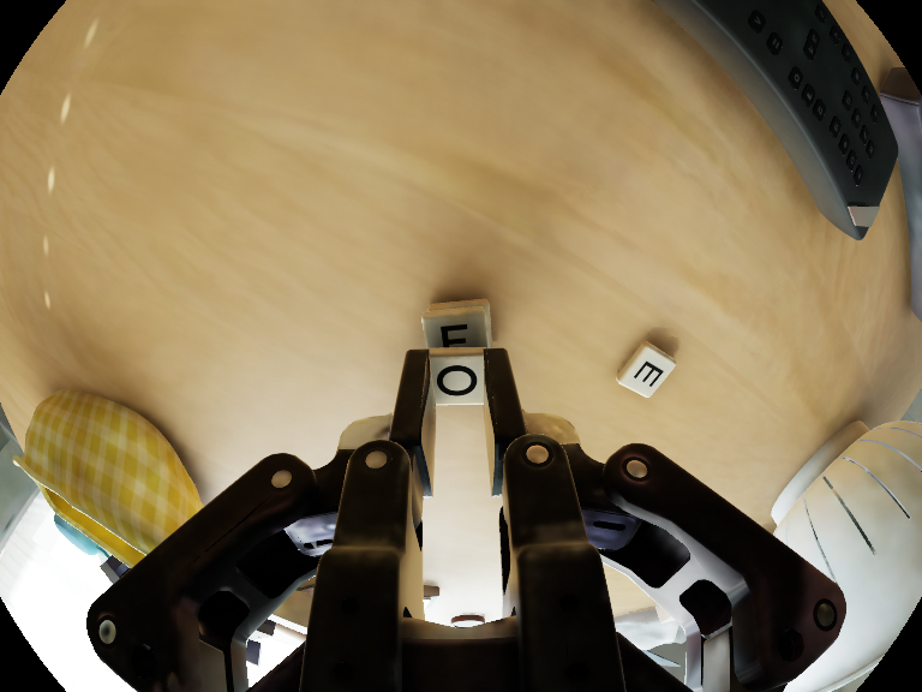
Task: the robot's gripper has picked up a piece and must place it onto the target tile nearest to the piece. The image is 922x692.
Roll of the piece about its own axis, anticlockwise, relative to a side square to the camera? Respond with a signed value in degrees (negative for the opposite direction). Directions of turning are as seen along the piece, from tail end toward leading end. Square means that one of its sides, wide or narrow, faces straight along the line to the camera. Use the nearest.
0

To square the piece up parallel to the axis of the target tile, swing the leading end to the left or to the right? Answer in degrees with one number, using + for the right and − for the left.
0

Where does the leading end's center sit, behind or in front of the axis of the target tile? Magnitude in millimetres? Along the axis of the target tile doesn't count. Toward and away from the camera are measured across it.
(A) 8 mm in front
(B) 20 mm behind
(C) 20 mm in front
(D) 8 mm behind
D

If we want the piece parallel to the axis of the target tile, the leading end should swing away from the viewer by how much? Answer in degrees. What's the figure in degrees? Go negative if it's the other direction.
-1

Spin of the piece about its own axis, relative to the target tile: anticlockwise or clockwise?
Clockwise

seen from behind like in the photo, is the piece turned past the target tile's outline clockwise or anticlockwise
clockwise

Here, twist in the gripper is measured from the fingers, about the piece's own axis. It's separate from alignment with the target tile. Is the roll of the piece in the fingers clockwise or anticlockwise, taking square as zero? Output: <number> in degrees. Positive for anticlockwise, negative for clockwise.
-1
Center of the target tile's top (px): x=456, y=341
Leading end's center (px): x=457, y=373
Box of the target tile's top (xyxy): [420, 310, 489, 370]
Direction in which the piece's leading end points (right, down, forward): [-0.02, -0.49, 0.87]
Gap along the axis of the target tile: 4 mm
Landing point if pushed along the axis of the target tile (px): x=456, y=365
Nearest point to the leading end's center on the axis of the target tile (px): x=456, y=349
